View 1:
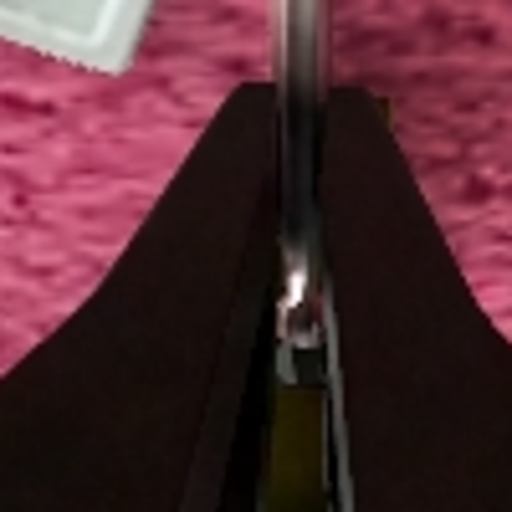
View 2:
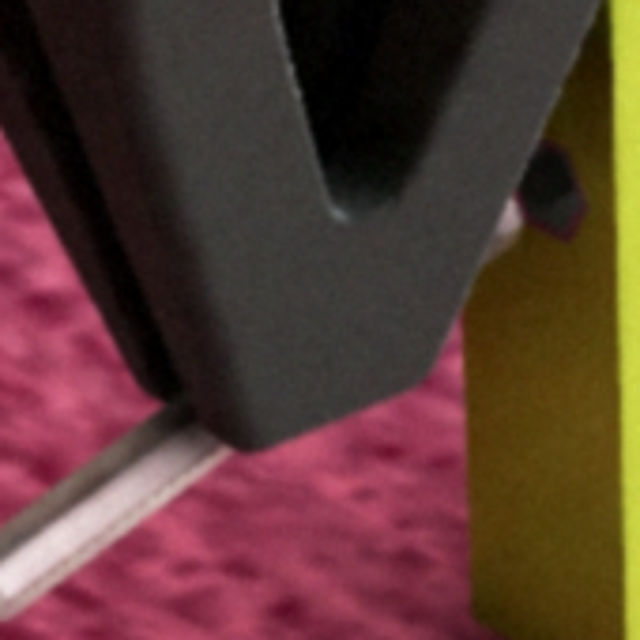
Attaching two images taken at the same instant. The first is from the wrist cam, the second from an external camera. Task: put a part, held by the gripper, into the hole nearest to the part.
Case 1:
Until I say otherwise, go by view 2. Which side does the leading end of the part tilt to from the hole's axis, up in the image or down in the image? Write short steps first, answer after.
Leading end at [503, 203]
30 mm back along its center line: [113, 494]
If it were straight, that would be at [120, 407]
The difference has a component of 74.2 px down in the image
At about 17.89 px/mm, that's 74.2 / 17.89 = 4.1 mm
Its tail end leans asin(4.1 / 30) = 8° that way, so its leading end points up in the image
=> up
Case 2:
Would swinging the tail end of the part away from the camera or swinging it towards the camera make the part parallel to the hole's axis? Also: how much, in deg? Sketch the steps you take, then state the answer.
Leading end at [503, 203]
30 mm back along its center line: [113, 494]
If it were straight, that would be at [120, 407]
The difference has a component of 62.2 px away from the camera
At about 9.82 px/mm, that's 62.2 / 9.82 = 6.3 mm
Its tail end leans asin(6.3 / 30) = 12° that way, so its leading end points towards the camera
=> towards, 12°
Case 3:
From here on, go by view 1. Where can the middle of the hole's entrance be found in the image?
[305, 359]
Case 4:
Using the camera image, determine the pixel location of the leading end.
[302, 336]
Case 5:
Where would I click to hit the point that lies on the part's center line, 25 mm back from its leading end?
[300, 64]
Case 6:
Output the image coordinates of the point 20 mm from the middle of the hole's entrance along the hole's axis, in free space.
[280, 191]
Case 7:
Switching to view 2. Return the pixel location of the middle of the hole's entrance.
[544, 185]
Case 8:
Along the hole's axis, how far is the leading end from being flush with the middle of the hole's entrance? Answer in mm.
3.3 mm
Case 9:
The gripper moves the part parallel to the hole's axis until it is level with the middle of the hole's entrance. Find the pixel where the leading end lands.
[543, 181]
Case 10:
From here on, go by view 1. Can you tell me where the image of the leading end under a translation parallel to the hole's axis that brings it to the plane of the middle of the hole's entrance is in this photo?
[306, 361]
